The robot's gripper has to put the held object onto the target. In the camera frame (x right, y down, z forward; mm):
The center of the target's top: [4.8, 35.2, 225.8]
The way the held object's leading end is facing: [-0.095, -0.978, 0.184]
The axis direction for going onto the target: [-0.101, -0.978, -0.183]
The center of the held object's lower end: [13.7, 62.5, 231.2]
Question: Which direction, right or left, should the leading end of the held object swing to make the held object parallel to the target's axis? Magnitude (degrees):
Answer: 0°
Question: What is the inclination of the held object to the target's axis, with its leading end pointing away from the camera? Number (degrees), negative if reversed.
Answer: 21
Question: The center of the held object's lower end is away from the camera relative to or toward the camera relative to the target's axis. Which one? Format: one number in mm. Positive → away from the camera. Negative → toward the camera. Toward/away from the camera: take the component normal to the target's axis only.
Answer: 0
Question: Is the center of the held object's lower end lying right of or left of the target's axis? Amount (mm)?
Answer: 6 mm right
